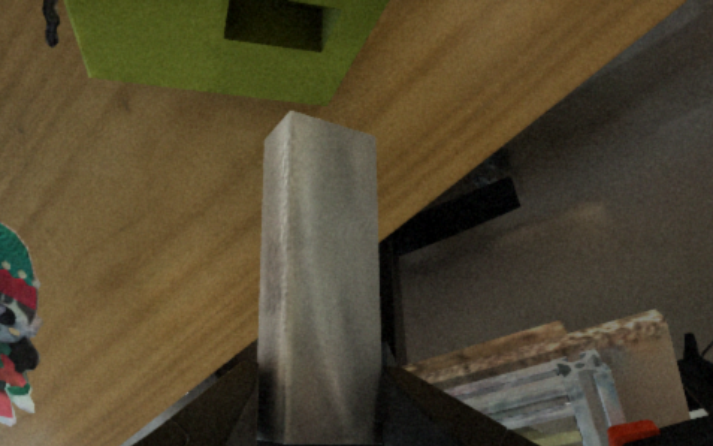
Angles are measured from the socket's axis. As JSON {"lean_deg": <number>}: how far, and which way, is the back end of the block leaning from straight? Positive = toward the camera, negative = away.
{"lean_deg": 6}
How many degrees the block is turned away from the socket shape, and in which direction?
14° clockwise
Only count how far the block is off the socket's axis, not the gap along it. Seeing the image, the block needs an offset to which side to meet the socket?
The left
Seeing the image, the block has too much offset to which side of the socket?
The right
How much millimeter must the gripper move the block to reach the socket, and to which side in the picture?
10.6 mm to the left
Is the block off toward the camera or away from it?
away
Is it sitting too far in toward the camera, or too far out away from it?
Too far out away from it
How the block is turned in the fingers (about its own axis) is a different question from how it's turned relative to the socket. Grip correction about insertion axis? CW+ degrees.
-25°
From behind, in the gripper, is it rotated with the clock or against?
with
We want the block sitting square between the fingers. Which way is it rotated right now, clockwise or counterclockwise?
Right now it's rotated clockwise, by 25°.
